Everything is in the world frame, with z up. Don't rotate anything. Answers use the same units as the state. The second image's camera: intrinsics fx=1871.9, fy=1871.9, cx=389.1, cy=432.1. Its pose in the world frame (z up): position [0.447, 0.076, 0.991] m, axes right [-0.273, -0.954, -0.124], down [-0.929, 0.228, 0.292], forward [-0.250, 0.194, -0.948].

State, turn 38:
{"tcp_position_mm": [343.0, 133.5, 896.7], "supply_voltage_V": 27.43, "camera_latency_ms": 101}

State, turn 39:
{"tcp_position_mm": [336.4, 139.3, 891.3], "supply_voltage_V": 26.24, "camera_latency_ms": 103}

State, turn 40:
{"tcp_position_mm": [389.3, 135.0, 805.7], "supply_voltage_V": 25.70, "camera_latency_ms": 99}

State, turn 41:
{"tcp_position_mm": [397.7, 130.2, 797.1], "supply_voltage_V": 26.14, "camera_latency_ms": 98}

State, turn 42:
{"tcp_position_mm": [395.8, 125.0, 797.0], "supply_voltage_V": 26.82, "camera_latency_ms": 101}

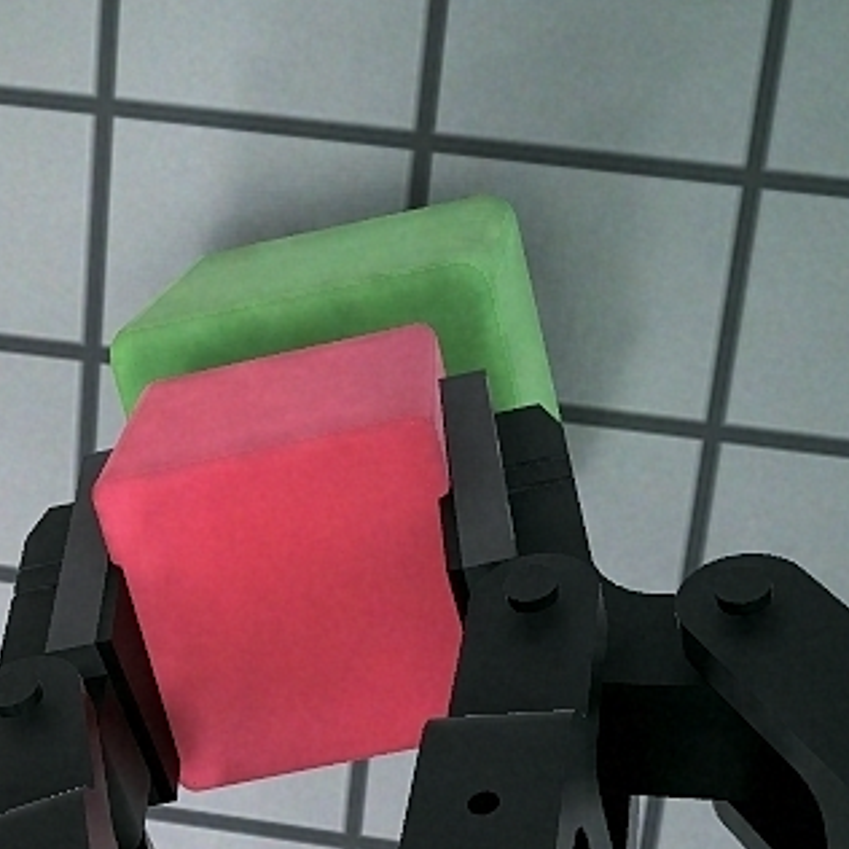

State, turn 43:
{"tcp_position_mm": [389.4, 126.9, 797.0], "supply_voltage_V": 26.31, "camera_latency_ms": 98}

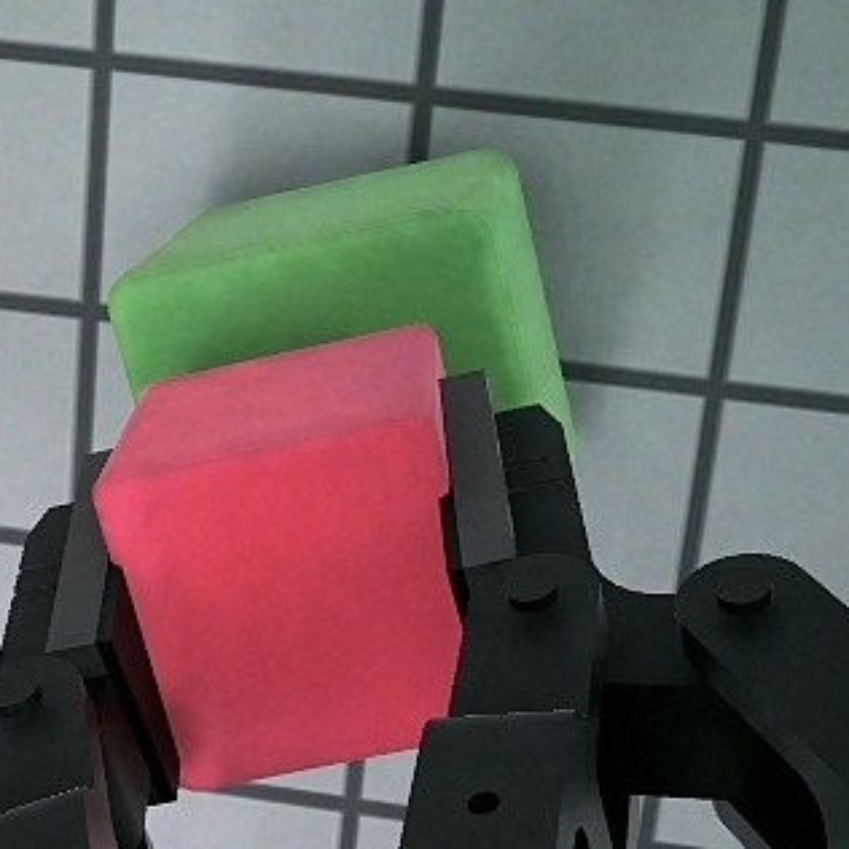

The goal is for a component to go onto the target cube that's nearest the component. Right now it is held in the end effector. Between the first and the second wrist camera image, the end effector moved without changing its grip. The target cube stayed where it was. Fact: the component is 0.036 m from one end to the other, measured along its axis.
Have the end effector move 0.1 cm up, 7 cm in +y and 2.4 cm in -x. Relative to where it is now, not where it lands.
[-24.0, 70.0, 1.0]
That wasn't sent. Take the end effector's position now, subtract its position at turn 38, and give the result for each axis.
[46.4, -6.6, -99.7]
